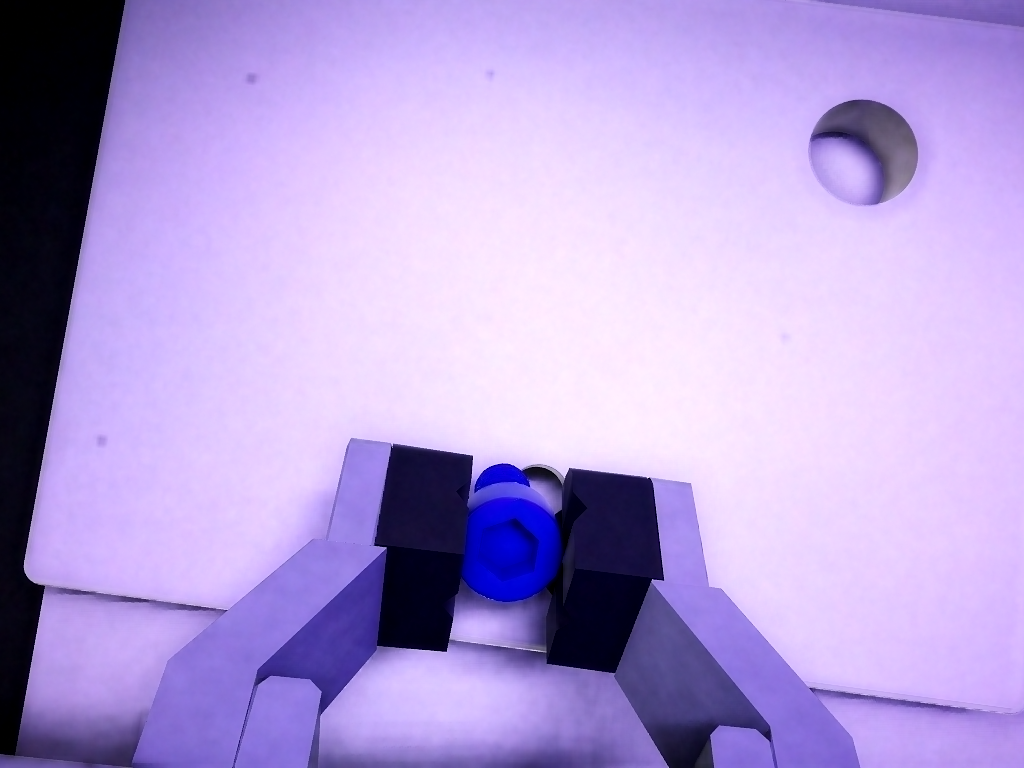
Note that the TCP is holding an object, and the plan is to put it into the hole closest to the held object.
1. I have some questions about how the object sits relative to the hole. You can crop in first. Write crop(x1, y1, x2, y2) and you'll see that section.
crop(400, 410, 600, 610)
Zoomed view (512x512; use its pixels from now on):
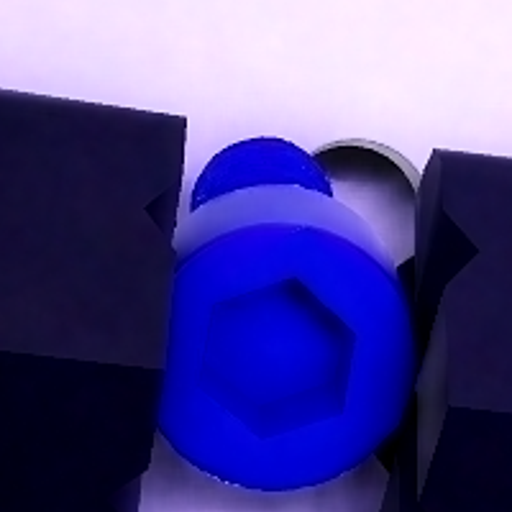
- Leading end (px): (262, 206)
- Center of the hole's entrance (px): (355, 217)
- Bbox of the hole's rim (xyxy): [278, 140, 432, 295]
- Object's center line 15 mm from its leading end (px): (272, 277)
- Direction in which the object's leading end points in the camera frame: [-0.04, -0.13, 0.99]
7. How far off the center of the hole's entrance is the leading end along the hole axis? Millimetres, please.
Hard to tell when looking along the axis: probably 0 to 8 mm. A side view would help.
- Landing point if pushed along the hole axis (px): (263, 206)
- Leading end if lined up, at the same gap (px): (356, 218)
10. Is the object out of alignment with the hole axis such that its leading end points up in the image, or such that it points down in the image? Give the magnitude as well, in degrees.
14° up
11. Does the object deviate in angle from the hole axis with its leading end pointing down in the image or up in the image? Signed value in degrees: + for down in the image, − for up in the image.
-14
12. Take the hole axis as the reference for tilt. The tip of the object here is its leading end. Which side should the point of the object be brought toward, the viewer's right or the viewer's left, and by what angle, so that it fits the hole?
The viewer's right, 2°
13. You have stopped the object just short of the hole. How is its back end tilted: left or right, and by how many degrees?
Right, 2°
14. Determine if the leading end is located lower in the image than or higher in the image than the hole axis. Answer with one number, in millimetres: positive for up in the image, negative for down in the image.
1
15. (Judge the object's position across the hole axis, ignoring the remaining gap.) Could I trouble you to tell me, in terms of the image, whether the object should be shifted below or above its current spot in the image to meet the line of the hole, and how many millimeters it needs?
Below, 1 mm
